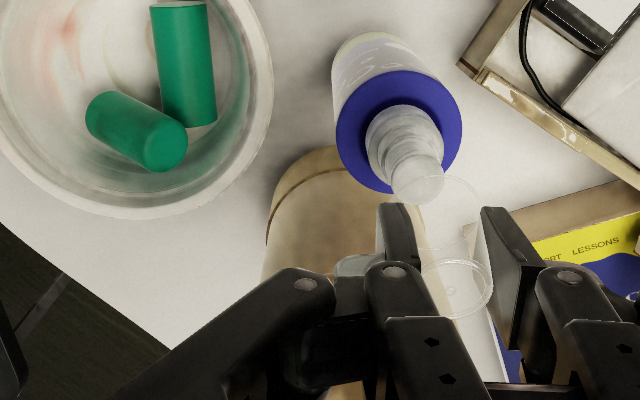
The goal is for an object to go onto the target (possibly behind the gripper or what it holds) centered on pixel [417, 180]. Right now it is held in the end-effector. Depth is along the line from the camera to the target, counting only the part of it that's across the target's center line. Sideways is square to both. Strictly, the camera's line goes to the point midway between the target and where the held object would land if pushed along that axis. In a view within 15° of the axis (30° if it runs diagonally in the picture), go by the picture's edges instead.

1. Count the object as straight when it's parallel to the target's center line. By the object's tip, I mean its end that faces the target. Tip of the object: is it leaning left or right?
Right.

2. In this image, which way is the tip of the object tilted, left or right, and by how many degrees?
Right, 6 degrees

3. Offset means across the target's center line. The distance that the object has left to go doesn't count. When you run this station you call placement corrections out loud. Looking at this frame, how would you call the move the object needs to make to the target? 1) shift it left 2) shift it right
1

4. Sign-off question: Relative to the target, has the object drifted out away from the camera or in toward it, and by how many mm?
Out away from the camera, 2.9 mm

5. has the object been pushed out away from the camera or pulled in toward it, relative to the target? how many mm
pushed out away from the camera, 2.9 mm

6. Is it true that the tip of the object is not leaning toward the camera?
No

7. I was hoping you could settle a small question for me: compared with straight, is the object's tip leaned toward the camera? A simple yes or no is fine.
Yes

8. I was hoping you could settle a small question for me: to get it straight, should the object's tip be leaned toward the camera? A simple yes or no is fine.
No
